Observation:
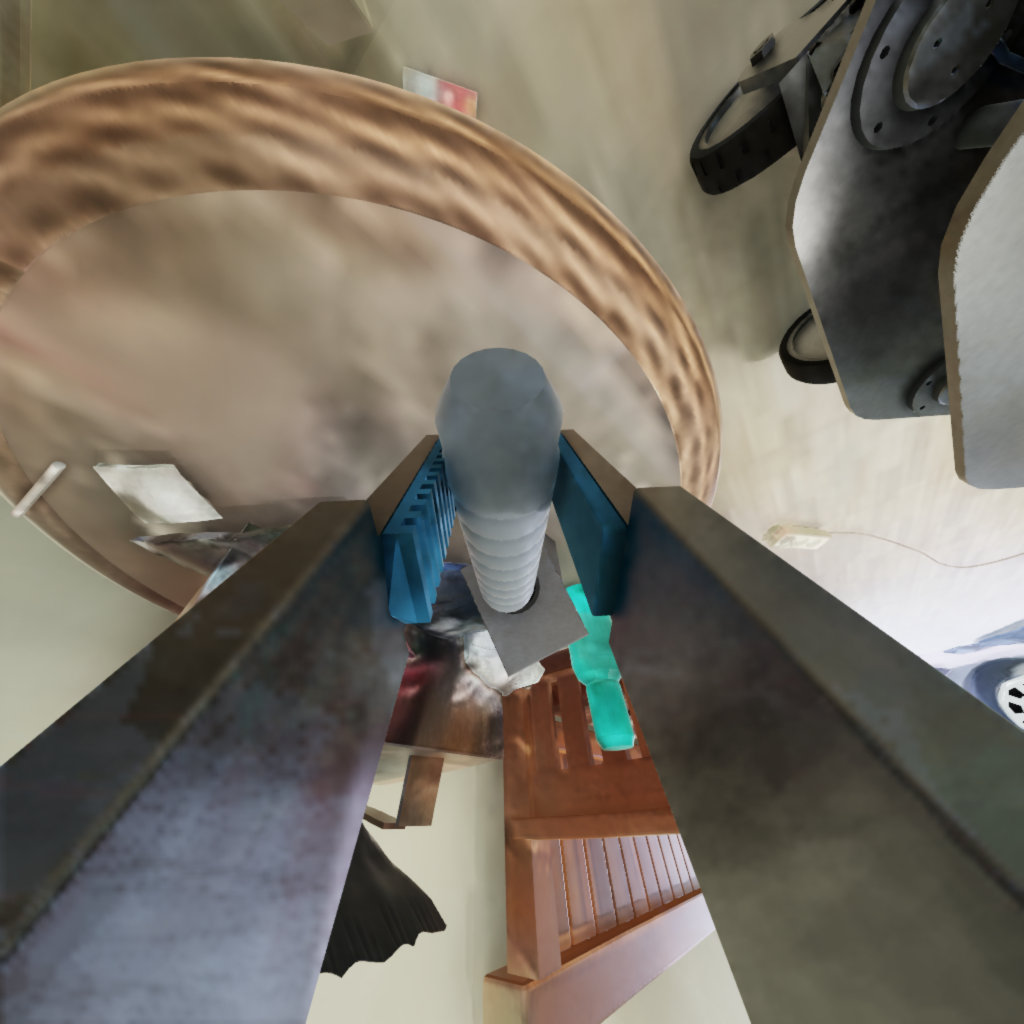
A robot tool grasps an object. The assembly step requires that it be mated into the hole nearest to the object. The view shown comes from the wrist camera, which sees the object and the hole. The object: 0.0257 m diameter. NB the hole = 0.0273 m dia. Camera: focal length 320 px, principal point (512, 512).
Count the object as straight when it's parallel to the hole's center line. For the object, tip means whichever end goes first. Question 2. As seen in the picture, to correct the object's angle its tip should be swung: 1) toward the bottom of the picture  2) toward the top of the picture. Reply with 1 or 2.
2
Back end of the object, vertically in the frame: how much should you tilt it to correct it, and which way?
17.2°, down
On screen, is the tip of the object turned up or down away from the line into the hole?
down
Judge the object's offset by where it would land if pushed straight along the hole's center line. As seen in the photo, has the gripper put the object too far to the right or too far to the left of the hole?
It has put it too far to the left.
